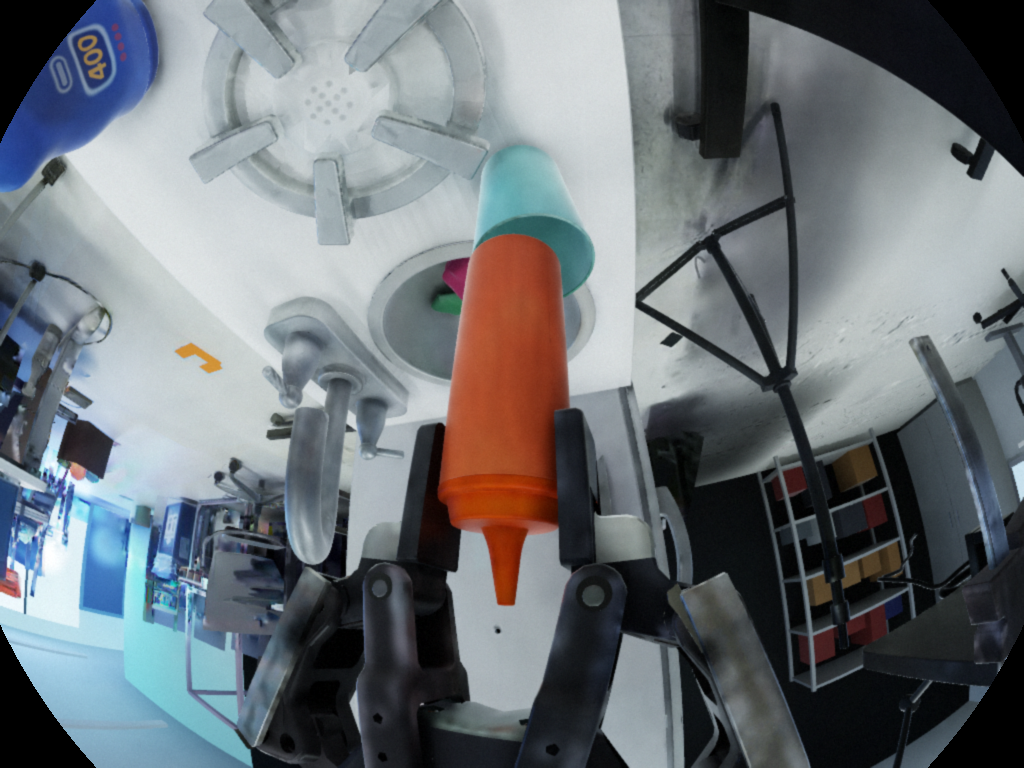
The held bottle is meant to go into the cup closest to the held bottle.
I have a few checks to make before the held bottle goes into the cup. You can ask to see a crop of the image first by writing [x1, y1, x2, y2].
[200, 30, 800, 630]
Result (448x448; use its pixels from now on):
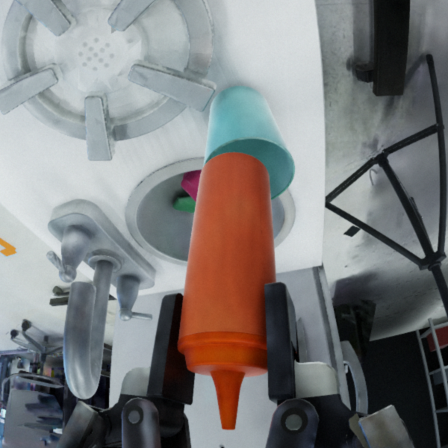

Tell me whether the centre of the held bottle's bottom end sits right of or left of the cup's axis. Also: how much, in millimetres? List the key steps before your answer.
Leading end at [234, 177], cup at [249, 175]
Gap along the axis ≈ 4.0 mm
Pushed straight in, it lands at [234, 172]
Its miss has a component of 14.7 px left
Scale that way ≈ 1.99 px/mm
Offset = 14.7 / 1.99 = 7.4 mm
So: 7.4 mm left

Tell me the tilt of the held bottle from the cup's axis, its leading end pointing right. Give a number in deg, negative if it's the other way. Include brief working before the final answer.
Leading end at [234, 177]
50 mm back along its center line: [231, 265]
If it were straight, that would be at [243, 265]
The difference has a component of 11.6 px left
At about 2.57 px/mm, that's 11.6 / 2.57 = 4.5 mm
Its rear end leans asin(4.5 / 50) = 5° that way, so its leading end points right
So: 5

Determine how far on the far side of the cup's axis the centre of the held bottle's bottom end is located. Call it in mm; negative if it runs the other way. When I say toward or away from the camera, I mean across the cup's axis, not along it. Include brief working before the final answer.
Leading end at [234, 177], cup at [249, 175]
Gap along the axis ≈ 4.0 mm
Pushed straight in, it lands at [234, 172]
Its miss has a component of 4.3 px toward the camera
Scale that way ≈ 1.46 px/mm
Offset = 4.3 / 1.46 = 2.9 mm
So: -2.9

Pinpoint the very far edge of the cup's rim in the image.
[252, 204]

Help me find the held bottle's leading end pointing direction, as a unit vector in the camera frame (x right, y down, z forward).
[0.03, -0.86, 0.51]

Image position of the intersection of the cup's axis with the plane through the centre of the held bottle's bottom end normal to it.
[250, 180]
